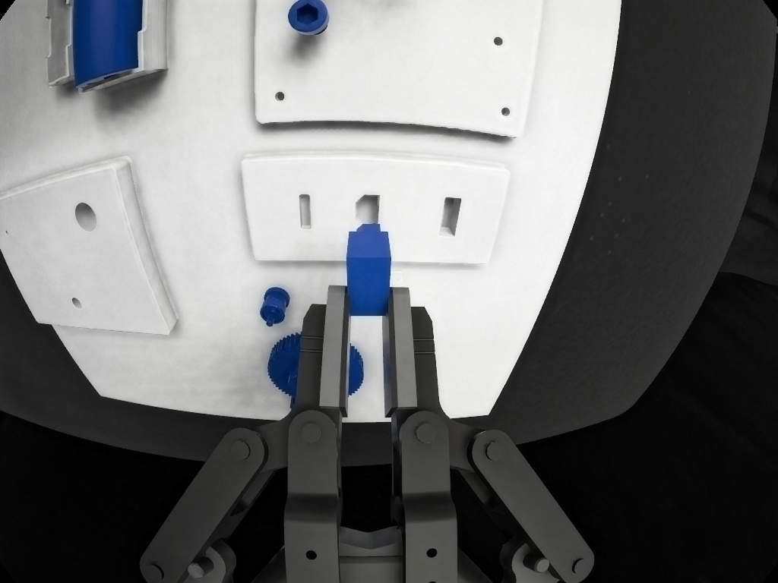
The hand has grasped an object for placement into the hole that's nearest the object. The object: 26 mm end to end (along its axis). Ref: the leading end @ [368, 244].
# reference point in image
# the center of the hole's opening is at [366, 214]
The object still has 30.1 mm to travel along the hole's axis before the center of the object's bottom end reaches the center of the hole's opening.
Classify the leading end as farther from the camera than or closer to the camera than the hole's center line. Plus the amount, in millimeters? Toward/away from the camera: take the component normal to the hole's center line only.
closer, 2 mm
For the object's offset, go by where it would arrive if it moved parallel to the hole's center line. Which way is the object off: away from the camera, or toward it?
toward
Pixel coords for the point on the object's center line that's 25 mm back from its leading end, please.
[368, 286]
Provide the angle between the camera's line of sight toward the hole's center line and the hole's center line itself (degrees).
24 degrees
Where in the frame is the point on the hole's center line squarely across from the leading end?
[368, 248]
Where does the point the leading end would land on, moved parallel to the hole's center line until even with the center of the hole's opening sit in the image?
[366, 211]
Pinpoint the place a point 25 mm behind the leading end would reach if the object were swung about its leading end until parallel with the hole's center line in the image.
[370, 286]
